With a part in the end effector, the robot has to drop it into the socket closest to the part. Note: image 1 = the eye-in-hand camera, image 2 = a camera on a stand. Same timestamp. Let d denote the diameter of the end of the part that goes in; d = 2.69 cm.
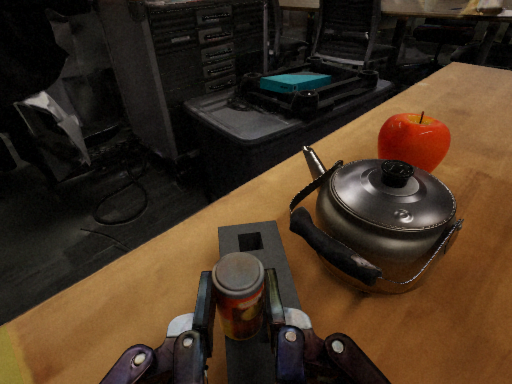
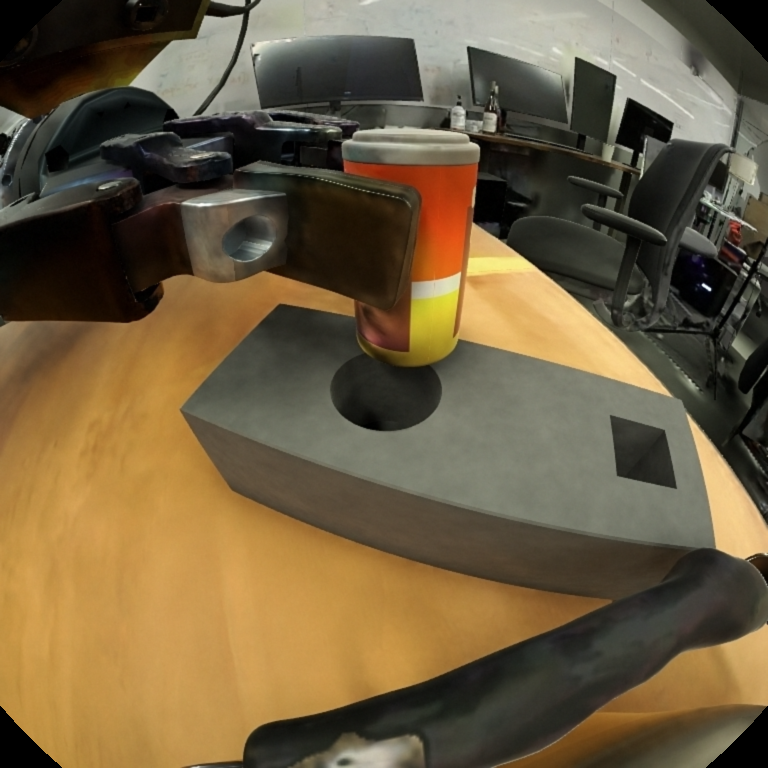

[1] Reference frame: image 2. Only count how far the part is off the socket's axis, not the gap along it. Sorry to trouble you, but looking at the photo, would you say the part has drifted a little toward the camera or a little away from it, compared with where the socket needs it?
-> away

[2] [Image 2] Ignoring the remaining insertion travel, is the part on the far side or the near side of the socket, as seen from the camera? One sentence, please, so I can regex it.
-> It is on the far side.

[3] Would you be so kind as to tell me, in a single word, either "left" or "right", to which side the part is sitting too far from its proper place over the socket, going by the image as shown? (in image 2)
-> right

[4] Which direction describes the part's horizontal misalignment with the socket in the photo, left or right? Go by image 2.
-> Right

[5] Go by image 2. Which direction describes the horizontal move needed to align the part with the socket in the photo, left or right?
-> Left
